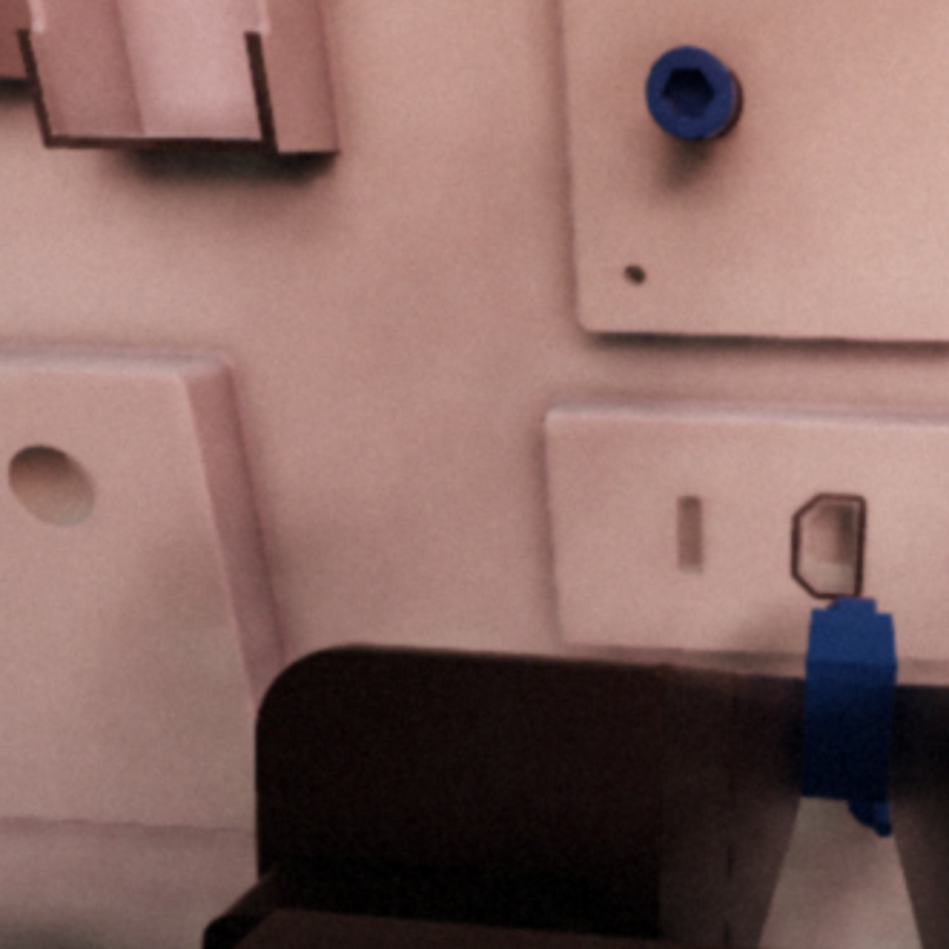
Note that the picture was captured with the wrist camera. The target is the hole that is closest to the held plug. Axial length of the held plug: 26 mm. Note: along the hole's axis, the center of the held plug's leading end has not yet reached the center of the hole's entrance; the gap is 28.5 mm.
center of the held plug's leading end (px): [848, 643]
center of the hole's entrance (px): [827, 547]
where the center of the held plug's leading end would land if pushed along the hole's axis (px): [846, 564]
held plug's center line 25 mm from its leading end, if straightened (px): [851, 741]
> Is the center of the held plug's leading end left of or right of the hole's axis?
right
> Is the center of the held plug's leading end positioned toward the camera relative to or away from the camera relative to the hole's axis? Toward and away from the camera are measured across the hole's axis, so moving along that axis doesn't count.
away
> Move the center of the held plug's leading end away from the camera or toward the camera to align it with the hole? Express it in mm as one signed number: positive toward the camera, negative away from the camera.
3.6
